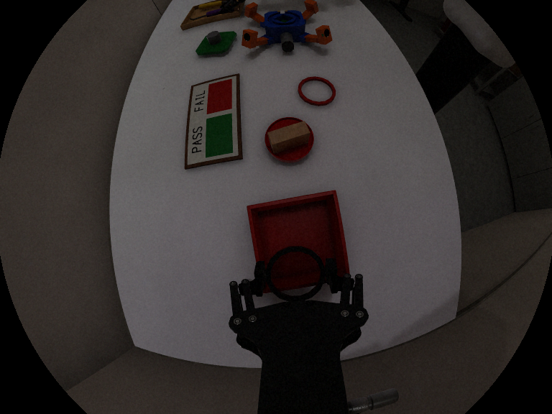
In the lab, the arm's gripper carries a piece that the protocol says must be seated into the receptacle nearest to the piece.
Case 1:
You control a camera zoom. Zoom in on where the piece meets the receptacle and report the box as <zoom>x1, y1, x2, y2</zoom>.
<zoom>120, 130, 380, 390</zoom>
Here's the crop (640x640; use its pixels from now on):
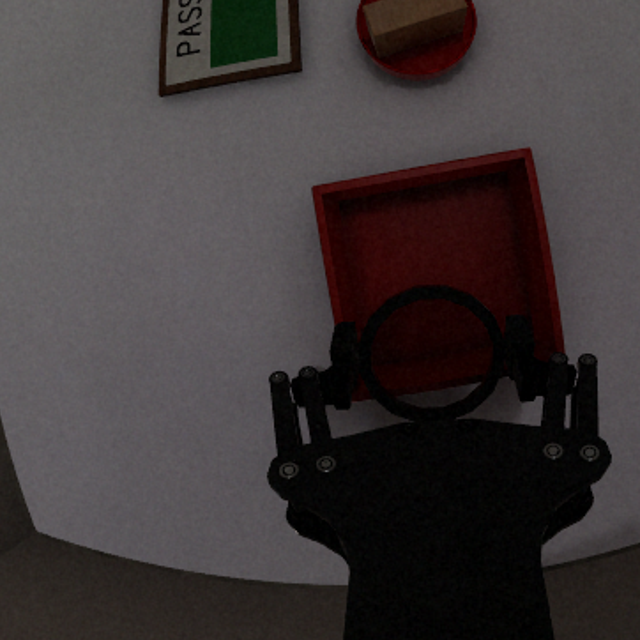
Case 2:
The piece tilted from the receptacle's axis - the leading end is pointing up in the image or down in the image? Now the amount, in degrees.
Unclear from this view: somewhere between 27 deg up and 1 deg down. I'd look again from closer, or from another side.
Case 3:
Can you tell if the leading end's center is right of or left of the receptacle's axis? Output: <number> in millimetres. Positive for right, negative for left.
-4
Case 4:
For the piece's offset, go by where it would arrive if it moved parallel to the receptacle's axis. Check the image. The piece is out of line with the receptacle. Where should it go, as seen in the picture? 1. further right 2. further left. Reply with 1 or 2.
1
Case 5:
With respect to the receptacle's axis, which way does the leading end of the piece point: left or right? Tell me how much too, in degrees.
Hard to tell from this view: somewhere between 17 deg left and 11 deg right. A closer look or another angle would help.
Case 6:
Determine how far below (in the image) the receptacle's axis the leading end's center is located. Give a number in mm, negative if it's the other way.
29
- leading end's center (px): x=431, y=354
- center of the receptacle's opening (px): x=441, y=279
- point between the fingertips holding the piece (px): x=431, y=334
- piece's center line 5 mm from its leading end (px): x=432, y=358
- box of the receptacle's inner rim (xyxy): [320, 156, 558, 394]
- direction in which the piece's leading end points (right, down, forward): [0.07, 0.02, 1.00]
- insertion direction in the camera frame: [0.07, 0.09, 0.99]
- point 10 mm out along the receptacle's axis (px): x=443, y=281
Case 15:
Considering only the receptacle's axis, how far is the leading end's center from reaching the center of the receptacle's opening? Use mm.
Unclear when looking along the axis: probably 0 to 11 mm. A look from the side would help.
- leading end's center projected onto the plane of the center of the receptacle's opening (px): x=431, y=350
